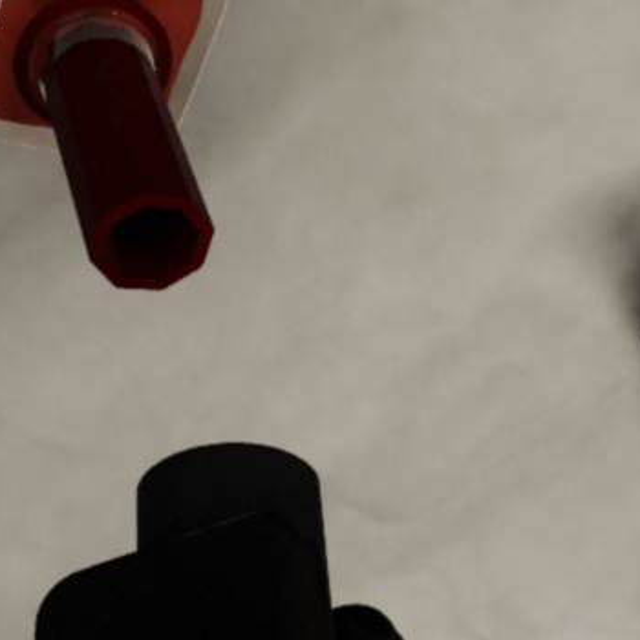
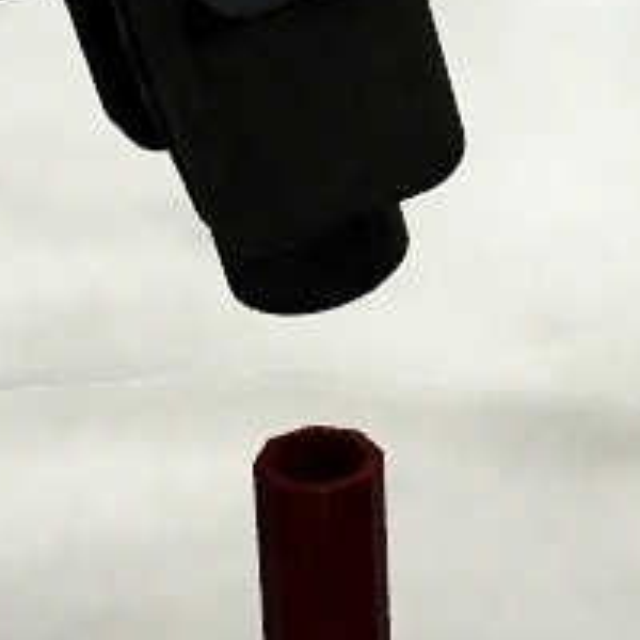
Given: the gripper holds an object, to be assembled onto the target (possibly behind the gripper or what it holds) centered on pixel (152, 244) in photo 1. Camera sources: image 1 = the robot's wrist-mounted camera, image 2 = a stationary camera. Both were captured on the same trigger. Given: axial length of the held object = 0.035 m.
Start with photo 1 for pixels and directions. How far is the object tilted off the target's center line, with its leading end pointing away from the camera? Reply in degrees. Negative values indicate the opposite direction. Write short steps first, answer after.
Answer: If it were straight, the object would be seen about 54° from end-on
It's seen about 60° from end-on
Its back end leans 60 - 54 = 6° away from the camera, so its leading end points towards the camera
Answer: -6
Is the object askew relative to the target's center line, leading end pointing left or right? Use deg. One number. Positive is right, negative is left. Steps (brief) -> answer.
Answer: Leading end at [228, 489]
10 mm back along its center line: [233, 587]
If it were straight, that would be at [257, 577]
The difference has a component of 25.8 px left
At about 11.48 px/mm, that's 25.8 / 11.48 = 2.2 mm
Its back end leans asin(2.2 / 10) = 13° that way, so its leading end points right
Answer: 13
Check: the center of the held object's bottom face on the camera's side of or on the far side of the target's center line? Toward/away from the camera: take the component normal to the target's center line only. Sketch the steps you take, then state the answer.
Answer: Photo 1: leading end at [228, 489], target at [152, 244]
Photo 2: leading end at [319, 260], target at [318, 457]
Let g be the gap along the axis, d the offset away from photo 1's camera, and s the offset to the right in photo 1
s ≈ -0.3 mm
In photo 1 it looks 23.2 mm out along the axis: 0.67 g + 0.75 d = 23.2
In photo 2 it looks 17.7 mm out along the axis: 0.86 g - 0.51 d + 0.08 s = 17.7
Solving: g = 25.5 mm, d = 8.2 mm
Answer: Far side
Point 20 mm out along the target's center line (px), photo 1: [199, 388]
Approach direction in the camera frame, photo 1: [-0.30, -0.74, 0.60]
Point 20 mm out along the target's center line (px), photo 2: [309, 274]
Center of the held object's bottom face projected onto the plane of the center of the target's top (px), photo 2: [330, 502]
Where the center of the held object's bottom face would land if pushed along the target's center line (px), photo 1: [168, 302]
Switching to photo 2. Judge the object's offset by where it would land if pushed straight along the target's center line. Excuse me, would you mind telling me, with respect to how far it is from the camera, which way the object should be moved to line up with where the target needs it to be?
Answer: Farther from the camera
